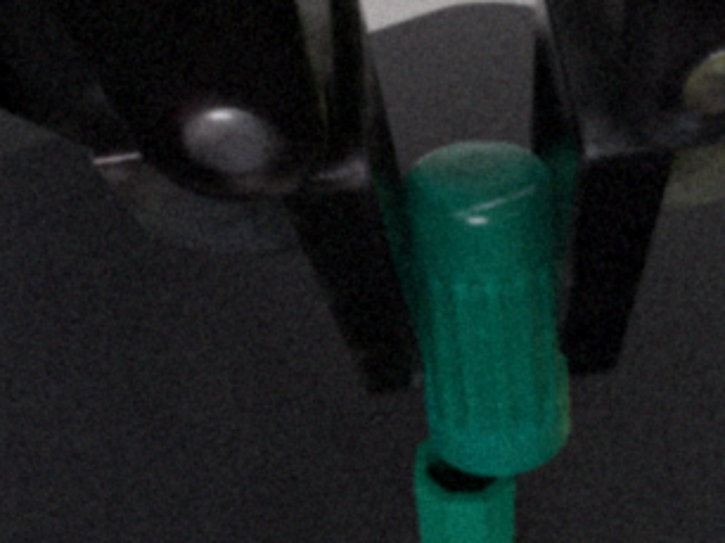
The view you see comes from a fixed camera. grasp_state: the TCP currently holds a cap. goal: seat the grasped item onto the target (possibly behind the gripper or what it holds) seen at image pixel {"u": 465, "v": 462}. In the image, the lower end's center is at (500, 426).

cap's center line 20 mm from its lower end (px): (488, 286)
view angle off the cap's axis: 47°
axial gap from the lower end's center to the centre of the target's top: 3.3 mm
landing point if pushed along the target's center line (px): (500, 444)
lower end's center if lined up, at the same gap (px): (464, 444)
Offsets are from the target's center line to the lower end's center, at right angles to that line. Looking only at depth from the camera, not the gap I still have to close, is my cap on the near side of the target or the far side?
It's on the far side.
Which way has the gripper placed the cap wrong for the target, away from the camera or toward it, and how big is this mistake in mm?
Away from the camera, 2.9 mm.
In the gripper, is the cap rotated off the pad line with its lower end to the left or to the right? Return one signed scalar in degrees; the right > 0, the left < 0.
-1
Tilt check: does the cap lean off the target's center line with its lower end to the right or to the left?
right
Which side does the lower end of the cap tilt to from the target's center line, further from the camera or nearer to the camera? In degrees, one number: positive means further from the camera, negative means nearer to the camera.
-4
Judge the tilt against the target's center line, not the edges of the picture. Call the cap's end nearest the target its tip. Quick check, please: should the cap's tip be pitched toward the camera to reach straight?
No
